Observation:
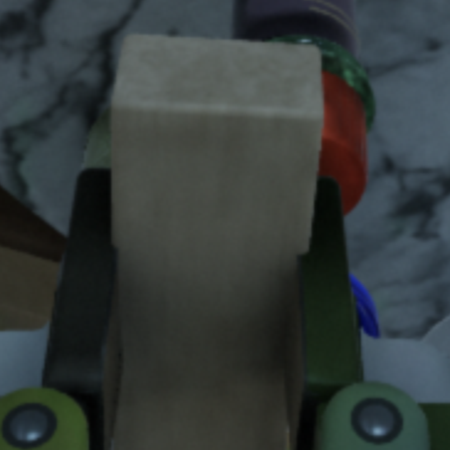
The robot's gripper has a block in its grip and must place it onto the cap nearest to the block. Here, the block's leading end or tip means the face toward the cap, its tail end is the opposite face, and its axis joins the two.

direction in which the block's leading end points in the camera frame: [-0.02, -0.56, 0.83]
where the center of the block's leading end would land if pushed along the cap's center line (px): (217, 146)
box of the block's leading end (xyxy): [123, 30, 321, 421]
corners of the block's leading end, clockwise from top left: (123, 30), (321, 39), (279, 421), (124, 417)
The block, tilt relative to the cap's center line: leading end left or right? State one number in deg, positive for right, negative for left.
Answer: -1
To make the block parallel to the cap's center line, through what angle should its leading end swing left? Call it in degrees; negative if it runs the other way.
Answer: -1
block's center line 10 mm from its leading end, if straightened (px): (208, 303)
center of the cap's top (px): (297, 183)
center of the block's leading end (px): (211, 249)
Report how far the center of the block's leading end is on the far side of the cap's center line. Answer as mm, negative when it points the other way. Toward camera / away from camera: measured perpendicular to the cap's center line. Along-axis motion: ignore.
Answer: -7.8
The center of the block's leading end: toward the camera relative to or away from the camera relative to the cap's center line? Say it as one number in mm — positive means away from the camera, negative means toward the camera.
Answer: -7.8
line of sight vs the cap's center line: 44°
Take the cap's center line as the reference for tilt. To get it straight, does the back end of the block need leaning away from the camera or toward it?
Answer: Away from the camera
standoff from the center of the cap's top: 22.2 mm
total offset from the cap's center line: 15.2 mm
